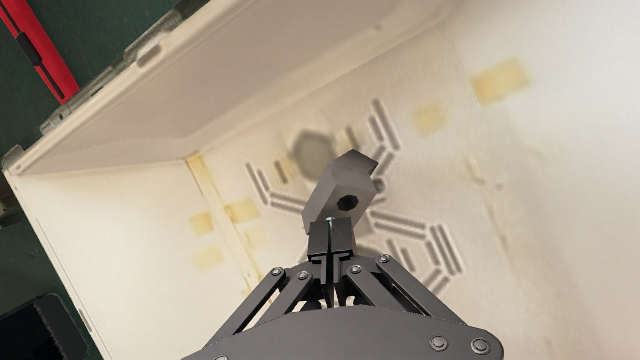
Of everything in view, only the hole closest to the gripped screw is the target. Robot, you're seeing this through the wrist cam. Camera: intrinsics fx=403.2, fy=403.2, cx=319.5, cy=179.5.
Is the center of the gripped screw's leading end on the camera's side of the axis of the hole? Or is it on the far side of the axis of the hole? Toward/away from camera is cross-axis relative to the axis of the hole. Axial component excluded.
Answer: Far side
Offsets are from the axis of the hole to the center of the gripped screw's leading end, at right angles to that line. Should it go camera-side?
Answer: Yes.
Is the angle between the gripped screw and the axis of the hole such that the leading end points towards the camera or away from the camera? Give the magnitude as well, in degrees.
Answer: Unclear from this view: probably between 17 degrees towards and 13 degrees away. I'd look again from closer, or from another side.
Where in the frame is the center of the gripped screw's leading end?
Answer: (330, 219)
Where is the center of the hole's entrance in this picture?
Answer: (347, 203)
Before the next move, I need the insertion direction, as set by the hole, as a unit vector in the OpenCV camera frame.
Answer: [-0.20, -0.66, 0.73]
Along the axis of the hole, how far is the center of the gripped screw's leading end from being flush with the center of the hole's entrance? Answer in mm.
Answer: 2.1 mm
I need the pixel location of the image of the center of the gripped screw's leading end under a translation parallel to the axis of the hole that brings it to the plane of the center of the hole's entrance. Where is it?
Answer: (329, 216)
